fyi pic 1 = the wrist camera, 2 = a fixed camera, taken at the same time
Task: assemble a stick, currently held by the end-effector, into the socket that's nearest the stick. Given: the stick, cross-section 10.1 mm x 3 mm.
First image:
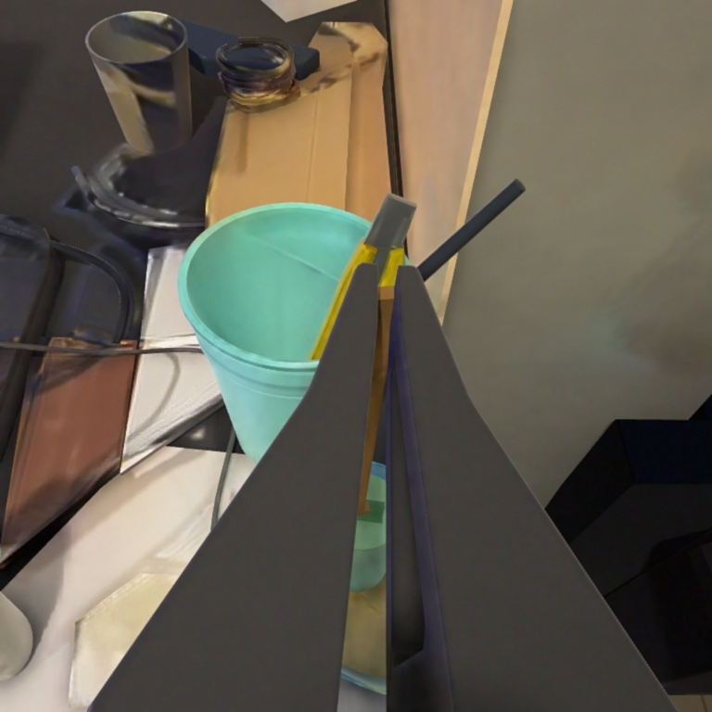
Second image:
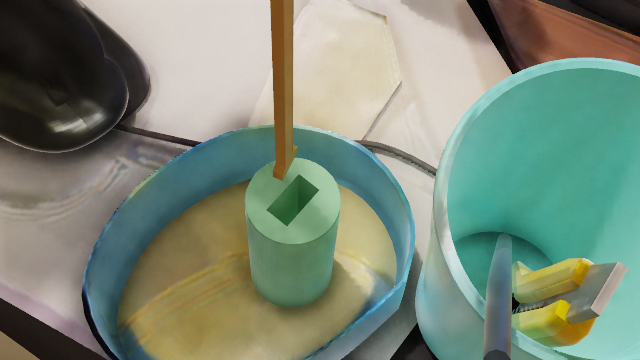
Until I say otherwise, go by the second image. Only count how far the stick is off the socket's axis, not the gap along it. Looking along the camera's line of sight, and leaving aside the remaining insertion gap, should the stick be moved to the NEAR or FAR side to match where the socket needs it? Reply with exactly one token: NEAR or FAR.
NEAR
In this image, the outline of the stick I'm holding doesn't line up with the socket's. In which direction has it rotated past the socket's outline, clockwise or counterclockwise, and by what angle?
Counterclockwise, 15°.
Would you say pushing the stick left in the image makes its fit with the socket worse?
Yes
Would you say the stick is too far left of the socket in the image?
Yes
